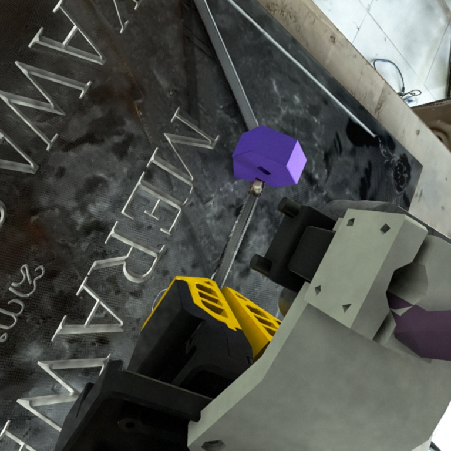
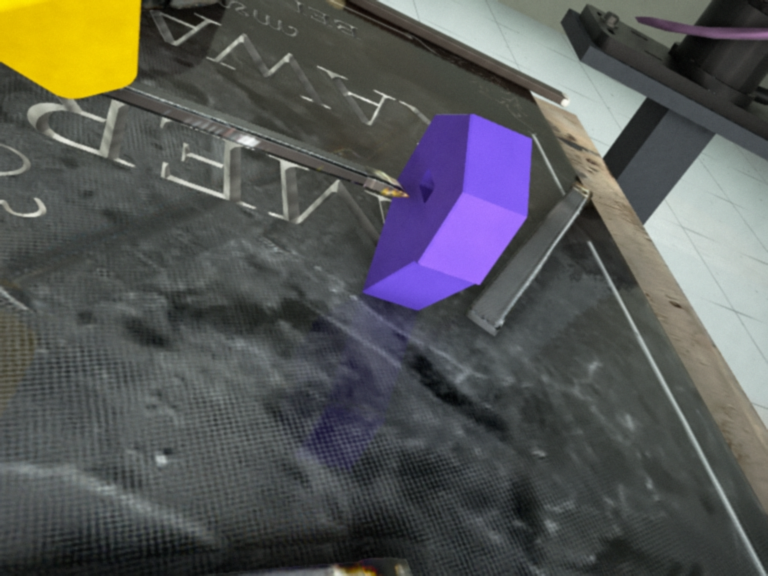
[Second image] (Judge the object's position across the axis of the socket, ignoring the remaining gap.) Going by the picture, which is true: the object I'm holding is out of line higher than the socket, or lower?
lower

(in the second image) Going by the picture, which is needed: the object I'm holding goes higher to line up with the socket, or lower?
higher

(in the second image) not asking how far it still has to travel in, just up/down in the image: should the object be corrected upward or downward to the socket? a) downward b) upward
b

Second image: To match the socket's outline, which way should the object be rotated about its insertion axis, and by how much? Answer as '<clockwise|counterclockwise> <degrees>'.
clockwise 10

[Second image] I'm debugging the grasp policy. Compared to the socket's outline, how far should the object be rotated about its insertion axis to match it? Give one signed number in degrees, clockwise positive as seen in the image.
10°

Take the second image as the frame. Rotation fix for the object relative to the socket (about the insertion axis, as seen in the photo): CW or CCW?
CW
